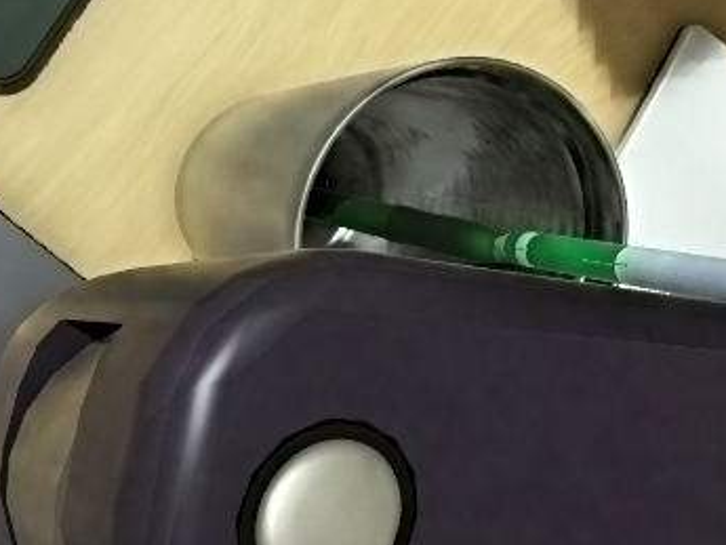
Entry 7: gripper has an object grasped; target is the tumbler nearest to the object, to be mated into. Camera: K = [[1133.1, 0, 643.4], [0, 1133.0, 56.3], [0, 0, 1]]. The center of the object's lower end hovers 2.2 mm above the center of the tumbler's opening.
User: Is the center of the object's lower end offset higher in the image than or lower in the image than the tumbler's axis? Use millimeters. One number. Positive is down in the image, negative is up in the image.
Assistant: 0.6
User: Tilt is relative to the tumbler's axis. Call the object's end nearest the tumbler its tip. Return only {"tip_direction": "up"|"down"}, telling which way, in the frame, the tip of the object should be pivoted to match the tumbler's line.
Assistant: {"tip_direction": "up"}
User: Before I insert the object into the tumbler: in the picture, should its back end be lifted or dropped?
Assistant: Dropped
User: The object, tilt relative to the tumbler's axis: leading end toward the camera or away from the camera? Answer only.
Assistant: toward
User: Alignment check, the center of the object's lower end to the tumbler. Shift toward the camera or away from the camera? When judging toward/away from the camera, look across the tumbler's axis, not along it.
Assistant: toward
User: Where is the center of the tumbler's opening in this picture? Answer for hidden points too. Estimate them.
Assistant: (474, 235)
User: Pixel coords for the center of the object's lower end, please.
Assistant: (493, 243)
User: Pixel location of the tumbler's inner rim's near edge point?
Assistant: (307, 195)
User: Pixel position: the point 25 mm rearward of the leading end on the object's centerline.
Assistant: (547, 252)
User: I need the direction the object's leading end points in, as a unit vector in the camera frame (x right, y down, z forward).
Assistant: [-0.55, 0.06, 0.83]
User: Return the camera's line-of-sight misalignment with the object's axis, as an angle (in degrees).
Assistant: 26.4
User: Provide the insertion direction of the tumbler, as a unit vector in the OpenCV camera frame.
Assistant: [-0.51, 0.04, 0.86]
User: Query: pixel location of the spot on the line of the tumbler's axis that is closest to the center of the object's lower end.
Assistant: (478, 236)
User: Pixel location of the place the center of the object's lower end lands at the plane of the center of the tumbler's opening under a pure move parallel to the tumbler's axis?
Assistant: (490, 242)
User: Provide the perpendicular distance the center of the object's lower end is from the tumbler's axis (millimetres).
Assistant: 4.0
